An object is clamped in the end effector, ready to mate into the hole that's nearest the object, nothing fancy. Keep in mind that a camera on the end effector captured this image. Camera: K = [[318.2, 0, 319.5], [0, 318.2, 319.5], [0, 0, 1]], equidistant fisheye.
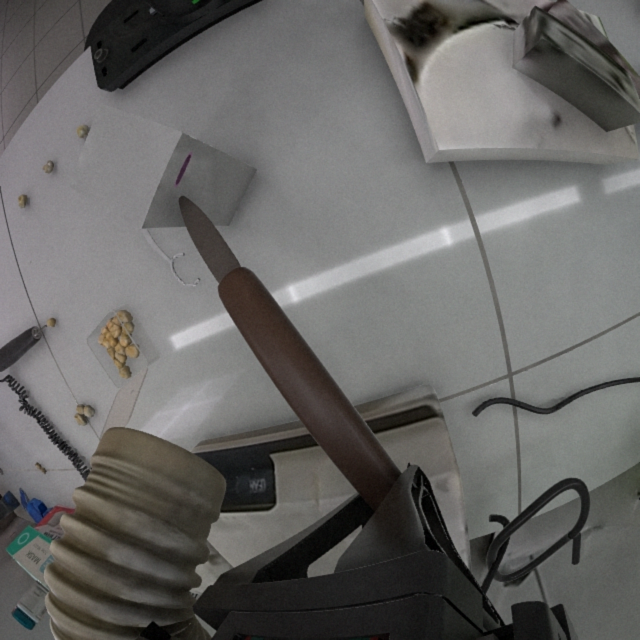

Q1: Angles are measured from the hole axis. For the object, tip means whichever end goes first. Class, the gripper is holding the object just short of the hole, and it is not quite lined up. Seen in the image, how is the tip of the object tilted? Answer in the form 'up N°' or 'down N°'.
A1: up 24°
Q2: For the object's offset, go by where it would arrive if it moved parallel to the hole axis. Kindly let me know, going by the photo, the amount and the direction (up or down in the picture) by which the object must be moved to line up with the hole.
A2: Up, 10.7 mm
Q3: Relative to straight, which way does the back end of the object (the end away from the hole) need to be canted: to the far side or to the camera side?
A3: Far side
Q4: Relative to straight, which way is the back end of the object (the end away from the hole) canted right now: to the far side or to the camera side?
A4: Camera side
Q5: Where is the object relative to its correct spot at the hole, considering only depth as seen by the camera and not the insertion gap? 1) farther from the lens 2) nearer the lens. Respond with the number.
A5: 1
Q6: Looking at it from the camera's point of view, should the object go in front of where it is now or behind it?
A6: front
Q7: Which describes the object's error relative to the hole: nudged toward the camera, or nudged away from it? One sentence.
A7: It's nudged away from the camera.
